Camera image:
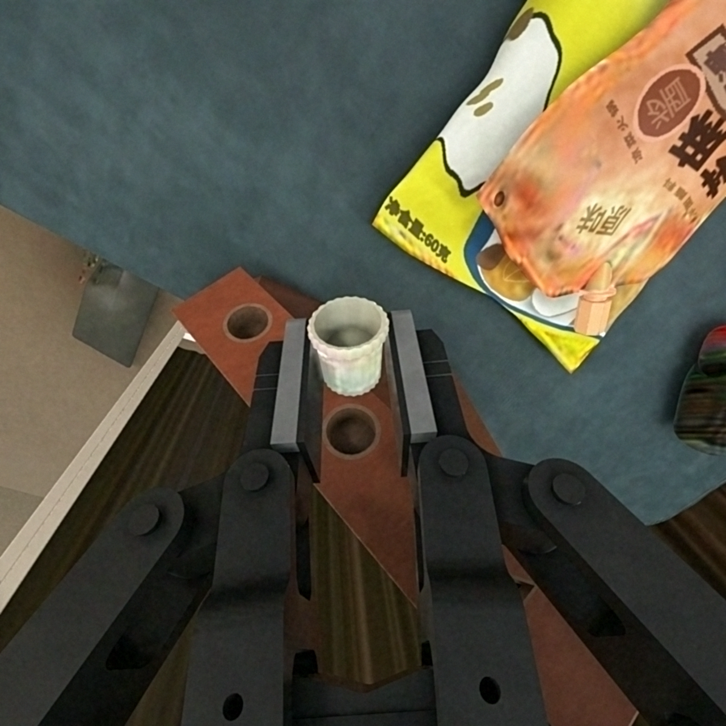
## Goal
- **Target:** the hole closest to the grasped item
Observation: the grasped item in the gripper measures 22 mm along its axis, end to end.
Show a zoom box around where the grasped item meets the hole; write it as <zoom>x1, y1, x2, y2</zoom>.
<zoom>270, 250, 480, 460</zoom>
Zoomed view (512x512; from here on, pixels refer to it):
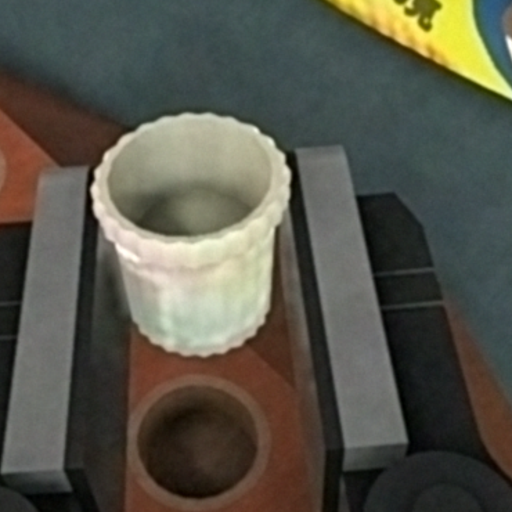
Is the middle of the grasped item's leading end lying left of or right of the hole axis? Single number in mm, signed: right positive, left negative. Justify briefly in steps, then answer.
Leading end at (200, 306), hole at (197, 440)
Gap along the axis ≈ 34.9 mm
Pushed straight in, it lands at (218, 413)
Its miss has a component of 25.3 px right
Scale that way ≈ 6.62 px/mm
Offset = 25.3 / 6.62 = 3.8 mm
Answer: 3.8
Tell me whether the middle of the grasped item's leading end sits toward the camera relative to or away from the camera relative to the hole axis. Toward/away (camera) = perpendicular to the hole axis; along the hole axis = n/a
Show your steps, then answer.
Leading end at (200, 306), hole at (197, 440)
Gap along the axis ≈ 34.9 mm
Pushed straight in, it lands at (218, 413)
Its miss has a component of 21.8 px away from the camera
Scale that way ≈ 6.26 px/mm
Offset = 21.8 / 6.26 = 3.5 mm
Answer: away
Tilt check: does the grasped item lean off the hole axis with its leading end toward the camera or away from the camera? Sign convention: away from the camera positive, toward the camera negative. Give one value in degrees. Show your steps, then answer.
If it were straight, the grasped item would be seen about 28° from end-on
It's seen about 37° from end-on
Its rear end leans 37 - 28 = 9° away from the camera, so its leading end points toward the camera
Answer: -9
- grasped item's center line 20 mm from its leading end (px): (185, 187)
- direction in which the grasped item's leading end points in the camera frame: [0.06, 0.63, 0.77]
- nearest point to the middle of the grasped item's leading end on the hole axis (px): (173, 338)
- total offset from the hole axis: 5.2 mm
